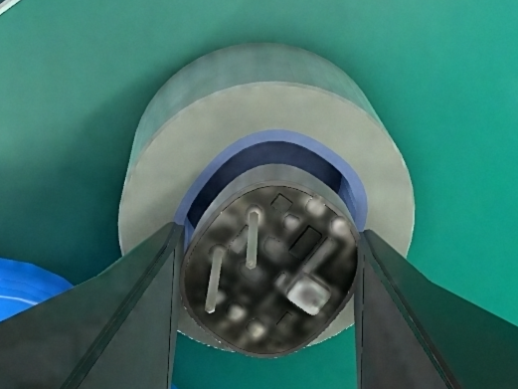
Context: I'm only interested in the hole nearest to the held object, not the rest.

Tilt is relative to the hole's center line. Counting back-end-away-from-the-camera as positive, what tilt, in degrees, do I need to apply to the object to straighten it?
5 degrees
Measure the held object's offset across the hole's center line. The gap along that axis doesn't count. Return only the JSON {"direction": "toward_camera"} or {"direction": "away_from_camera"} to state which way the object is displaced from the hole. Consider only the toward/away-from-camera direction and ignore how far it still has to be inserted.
{"direction": "away_from_camera"}
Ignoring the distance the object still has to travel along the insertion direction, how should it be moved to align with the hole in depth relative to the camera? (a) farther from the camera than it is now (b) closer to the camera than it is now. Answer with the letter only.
b
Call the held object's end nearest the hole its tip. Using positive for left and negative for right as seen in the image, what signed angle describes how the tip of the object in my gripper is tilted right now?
-4°
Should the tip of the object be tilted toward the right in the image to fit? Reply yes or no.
no
